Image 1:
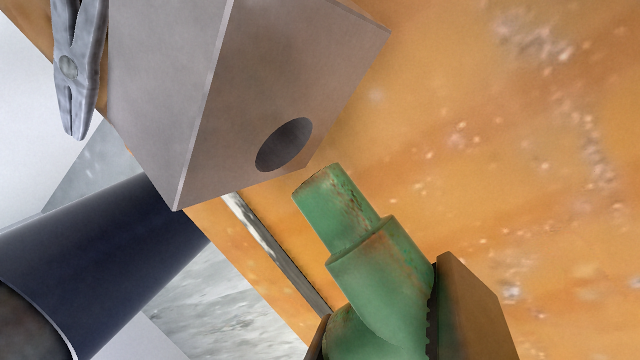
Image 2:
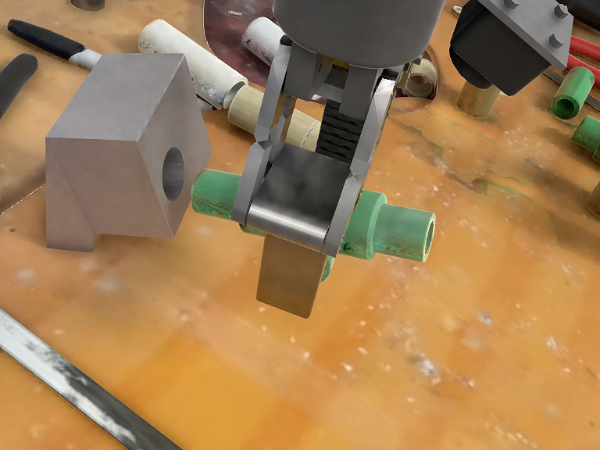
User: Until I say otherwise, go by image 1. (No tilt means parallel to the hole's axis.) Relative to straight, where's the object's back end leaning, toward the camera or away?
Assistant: It's leaning away from the camera.

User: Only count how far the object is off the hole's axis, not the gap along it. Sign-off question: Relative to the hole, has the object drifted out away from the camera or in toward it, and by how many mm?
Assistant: Out away from the camera, 7 mm

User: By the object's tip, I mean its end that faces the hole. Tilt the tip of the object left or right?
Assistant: Left

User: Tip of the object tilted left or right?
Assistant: Right
